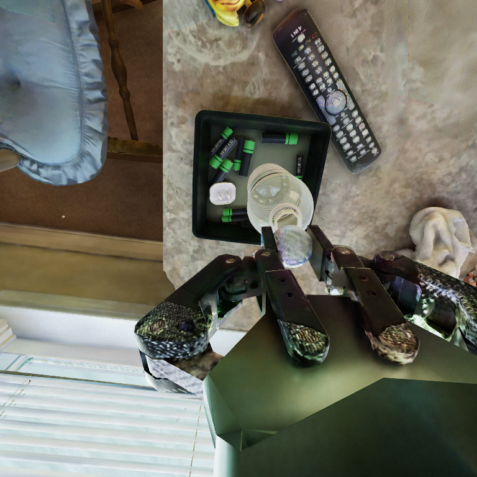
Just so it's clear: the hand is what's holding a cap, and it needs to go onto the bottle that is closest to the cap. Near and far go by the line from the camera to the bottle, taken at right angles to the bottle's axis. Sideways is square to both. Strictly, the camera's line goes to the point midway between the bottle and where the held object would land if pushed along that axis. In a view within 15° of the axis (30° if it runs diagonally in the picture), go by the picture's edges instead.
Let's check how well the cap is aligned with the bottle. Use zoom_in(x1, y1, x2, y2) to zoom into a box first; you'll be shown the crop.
zoom_in(230, 180, 330, 280)
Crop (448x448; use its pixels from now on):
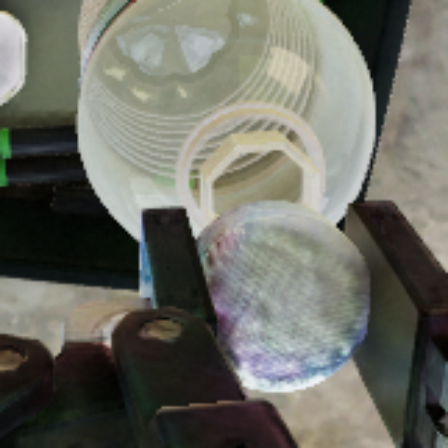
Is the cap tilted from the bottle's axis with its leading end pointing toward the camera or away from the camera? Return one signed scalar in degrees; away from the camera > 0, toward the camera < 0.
8
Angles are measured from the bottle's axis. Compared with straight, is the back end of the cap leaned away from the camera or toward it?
Toward the camera
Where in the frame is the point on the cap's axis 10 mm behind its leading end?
(280, 305)
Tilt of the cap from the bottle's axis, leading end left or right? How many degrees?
5° left
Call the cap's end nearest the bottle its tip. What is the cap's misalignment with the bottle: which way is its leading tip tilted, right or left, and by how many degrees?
Left, 5 degrees
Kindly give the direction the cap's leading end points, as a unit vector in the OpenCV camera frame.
[0.02, -0.22, 0.97]
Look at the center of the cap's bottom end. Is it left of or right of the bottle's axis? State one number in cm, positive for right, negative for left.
-0.51
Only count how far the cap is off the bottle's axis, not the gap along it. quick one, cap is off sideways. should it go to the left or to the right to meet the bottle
to the right
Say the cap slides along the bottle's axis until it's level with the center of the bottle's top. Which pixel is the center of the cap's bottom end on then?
(236, 214)
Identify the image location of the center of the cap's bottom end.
(267, 288)
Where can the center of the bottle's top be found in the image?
(261, 198)
